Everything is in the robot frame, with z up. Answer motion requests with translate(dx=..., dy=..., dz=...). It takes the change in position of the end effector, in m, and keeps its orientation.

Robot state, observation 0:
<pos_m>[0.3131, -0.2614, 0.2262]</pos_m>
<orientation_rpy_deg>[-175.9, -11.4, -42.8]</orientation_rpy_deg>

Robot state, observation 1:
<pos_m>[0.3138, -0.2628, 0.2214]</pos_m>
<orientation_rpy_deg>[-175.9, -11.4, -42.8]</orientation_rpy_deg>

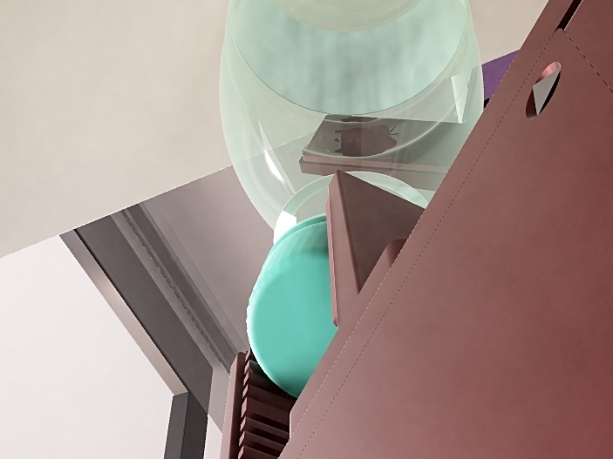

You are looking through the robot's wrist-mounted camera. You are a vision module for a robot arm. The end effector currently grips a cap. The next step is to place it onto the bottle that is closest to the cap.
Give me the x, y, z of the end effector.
[0.3138, -0.2628, 0.2214]
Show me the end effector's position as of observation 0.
[0.3131, -0.2614, 0.2262]
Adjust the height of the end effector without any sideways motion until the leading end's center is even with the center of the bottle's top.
translate(dx=0.0000, dy=0.0000, dz=-0.0160)
